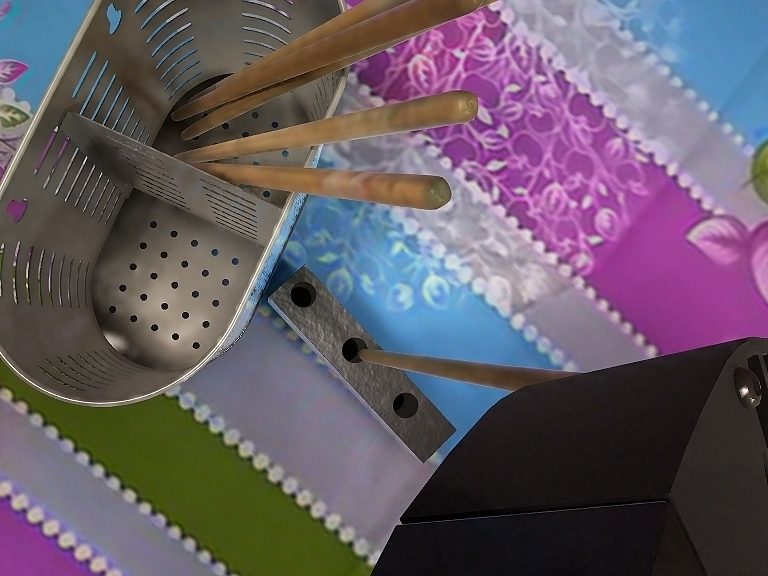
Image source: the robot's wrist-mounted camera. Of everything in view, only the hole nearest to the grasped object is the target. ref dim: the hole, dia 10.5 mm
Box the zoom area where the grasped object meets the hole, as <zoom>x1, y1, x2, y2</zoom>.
<zoom>310, 320, 410, 420</zoom>
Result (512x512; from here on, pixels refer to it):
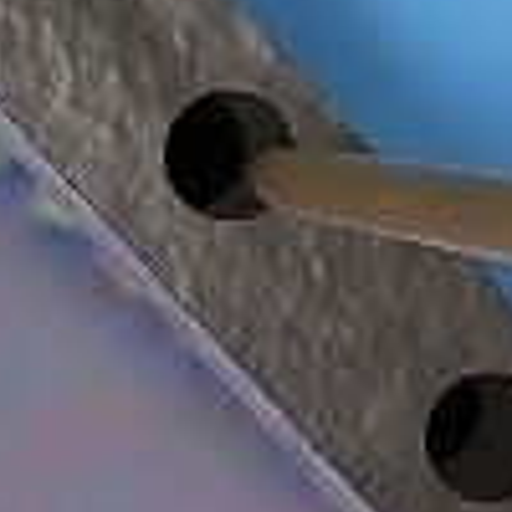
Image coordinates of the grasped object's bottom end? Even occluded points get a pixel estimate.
(268, 175)
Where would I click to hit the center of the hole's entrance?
(229, 155)
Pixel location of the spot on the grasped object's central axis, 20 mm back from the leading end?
(344, 187)
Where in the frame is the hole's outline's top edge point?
(230, 88)
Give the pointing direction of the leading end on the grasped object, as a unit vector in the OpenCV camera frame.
[-0.31, 0.04, 0.95]
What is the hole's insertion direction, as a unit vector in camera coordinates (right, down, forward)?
[-0.15, 0.06, 0.99]
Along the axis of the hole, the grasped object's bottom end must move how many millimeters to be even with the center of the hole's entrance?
Can't tell exactly when looking along the axis: about 0 to 31 mm. A side view would settle it.
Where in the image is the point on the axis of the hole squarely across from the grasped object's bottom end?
(233, 155)
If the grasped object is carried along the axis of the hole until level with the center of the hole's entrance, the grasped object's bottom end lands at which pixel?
(264, 175)
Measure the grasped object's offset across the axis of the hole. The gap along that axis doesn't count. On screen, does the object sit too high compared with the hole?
No
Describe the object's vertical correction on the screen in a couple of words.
Move it up
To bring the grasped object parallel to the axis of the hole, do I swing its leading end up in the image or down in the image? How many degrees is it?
1° down
